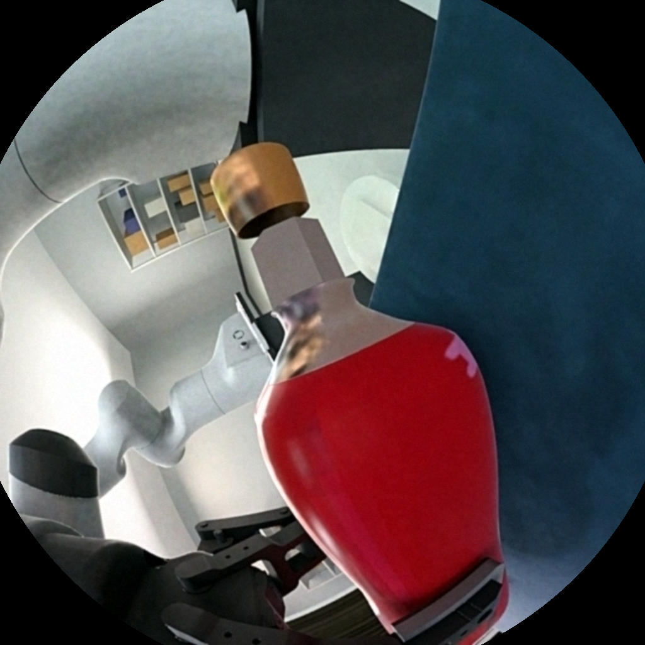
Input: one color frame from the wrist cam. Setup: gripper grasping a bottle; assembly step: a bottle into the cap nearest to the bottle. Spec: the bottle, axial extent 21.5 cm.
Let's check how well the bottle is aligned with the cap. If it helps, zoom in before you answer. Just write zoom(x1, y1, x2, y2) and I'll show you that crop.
zoom(110, 120, 450, 460)
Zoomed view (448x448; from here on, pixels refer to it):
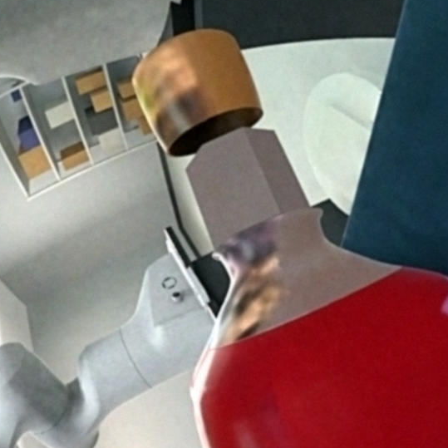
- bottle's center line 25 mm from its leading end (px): (271, 247)
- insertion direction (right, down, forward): [-0.40, -0.90, -0.16]
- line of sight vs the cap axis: 73.4 deg
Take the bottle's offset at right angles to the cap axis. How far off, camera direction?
3 mm too close to the camera.
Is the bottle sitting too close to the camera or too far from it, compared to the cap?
Too close
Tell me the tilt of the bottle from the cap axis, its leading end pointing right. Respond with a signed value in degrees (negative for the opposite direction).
1.1
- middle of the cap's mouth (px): (215, 133)
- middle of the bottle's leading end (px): (233, 156)
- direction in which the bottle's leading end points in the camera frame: [-0.39, -0.92, 0.11]
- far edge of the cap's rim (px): (220, 144)
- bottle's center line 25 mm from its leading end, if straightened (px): (273, 247)
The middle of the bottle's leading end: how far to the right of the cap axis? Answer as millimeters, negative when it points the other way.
2
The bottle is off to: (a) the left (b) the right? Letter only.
b
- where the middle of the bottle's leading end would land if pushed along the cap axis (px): (220, 127)
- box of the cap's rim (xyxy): [168, 108, 260, 156]
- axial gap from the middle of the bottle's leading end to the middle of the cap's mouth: 9 mm
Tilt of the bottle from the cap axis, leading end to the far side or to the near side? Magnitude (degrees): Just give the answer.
15.5 deg to the far side
